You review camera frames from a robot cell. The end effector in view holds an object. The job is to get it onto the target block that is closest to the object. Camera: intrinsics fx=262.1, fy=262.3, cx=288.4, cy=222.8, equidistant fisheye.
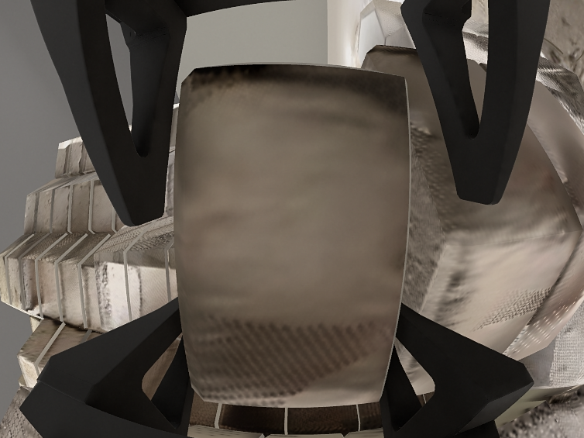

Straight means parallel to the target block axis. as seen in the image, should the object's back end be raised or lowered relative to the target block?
it should be lowered.
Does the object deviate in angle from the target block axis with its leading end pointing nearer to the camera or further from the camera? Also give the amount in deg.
4° further
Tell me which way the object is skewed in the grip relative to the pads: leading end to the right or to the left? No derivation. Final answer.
Right
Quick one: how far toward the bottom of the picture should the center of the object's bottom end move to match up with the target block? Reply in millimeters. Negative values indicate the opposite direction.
1.2
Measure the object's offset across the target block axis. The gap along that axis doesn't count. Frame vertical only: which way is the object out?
Toward the top
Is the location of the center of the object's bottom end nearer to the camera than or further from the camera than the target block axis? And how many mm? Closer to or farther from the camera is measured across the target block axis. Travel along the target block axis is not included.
Hard to tell from this view: probably between 6.0 mm nearer and 8.0 mm further. A closer look or another angle would help.
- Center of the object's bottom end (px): [342, 224]
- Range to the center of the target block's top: 17.9 cm
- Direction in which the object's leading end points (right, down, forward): [1.00, 0.02, 0.01]
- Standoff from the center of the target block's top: 13.0 mm
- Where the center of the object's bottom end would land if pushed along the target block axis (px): [361, 223]
